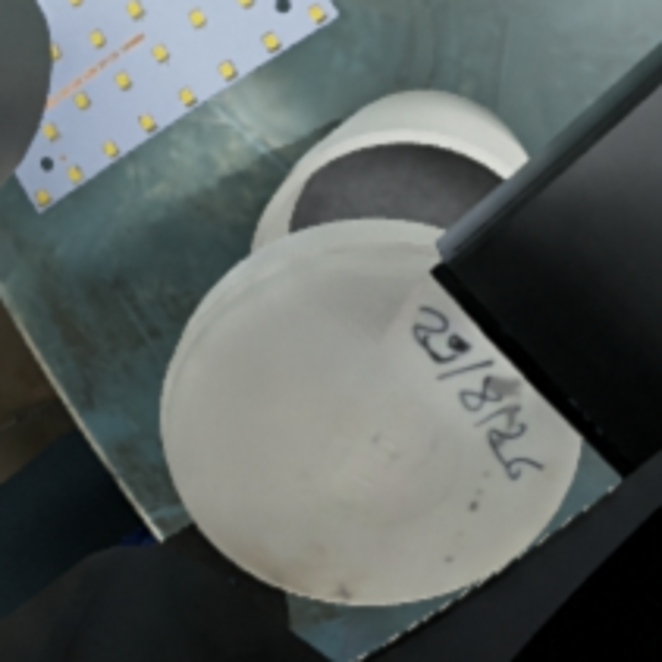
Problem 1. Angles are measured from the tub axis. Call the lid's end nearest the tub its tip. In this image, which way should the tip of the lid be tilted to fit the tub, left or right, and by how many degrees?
Right, 9 degrees
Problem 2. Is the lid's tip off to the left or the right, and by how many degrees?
The left, 9°
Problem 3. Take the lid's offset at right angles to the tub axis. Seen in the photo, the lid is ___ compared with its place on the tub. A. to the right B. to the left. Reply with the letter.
B
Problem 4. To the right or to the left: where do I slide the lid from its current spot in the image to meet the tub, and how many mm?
To the right, 1.1 mm
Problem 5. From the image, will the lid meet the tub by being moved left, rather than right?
No
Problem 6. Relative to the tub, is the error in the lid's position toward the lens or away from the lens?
Away from the lens
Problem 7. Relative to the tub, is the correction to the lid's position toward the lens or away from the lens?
Toward the lens
